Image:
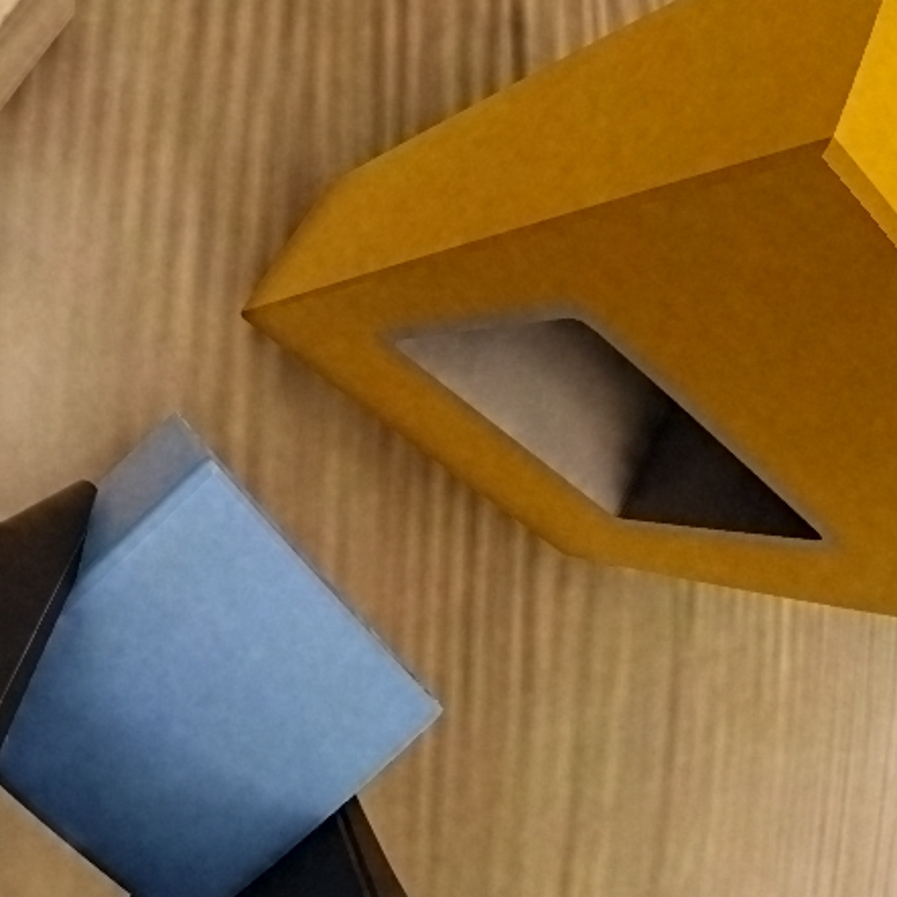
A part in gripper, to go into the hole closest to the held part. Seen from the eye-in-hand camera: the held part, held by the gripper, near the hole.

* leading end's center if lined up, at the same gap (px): (480, 658)
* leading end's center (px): (299, 550)

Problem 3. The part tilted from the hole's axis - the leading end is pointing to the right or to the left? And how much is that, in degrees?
right, 17 degrees

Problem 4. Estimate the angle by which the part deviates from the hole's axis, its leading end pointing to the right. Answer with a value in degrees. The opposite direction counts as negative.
17
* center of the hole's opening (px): (601, 439)
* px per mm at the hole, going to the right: 10.2
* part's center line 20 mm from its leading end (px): (135, 693)
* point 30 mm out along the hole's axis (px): (446, 716)

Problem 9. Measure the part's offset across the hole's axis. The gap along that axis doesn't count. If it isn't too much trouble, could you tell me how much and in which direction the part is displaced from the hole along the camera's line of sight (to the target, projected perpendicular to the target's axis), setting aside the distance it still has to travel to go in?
2 mm toward the camera

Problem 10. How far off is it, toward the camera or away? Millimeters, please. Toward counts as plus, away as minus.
+2 mm

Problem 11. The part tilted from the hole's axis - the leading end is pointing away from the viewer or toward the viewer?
toward

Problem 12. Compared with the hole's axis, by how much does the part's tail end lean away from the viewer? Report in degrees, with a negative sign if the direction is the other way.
3

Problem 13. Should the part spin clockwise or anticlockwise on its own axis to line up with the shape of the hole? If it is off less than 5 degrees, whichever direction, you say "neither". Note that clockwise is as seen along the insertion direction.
neither

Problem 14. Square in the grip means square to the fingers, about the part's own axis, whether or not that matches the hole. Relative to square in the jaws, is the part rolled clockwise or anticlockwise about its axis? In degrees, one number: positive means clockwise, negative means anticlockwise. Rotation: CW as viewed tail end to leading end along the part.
1

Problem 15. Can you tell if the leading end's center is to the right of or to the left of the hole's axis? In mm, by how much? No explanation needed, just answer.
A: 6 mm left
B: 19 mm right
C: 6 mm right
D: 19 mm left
D
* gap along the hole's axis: 24 mm
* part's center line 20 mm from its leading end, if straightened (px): (182, 736)
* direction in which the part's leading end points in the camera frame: [0.74, -0.65, 0.19]
